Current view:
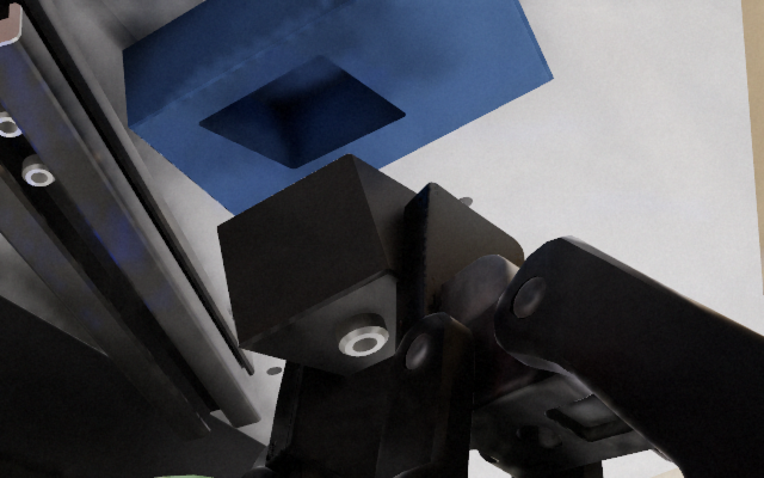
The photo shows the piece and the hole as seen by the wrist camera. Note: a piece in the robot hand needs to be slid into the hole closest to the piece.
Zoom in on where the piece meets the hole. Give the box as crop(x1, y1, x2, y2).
crop(170, 0, 610, 440)
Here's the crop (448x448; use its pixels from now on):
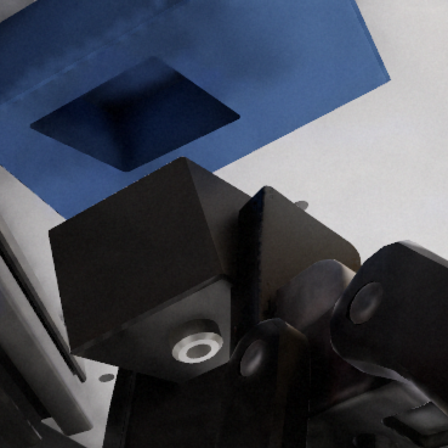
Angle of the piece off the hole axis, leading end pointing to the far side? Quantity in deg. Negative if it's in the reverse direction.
1
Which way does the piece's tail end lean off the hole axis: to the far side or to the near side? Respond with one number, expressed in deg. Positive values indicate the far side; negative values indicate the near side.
-1
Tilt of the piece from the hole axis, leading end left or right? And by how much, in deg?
left, 2°
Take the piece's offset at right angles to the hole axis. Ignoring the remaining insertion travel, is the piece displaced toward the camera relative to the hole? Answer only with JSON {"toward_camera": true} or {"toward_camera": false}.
{"toward_camera": true}
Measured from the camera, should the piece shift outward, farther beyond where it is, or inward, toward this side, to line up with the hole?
Outward
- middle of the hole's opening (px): (138, 121)
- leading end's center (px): (163, 218)
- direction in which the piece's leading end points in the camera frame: [-0.26, -0.76, 0.60]
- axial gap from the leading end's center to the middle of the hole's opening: 24.6 mm
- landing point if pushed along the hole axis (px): (138, 118)
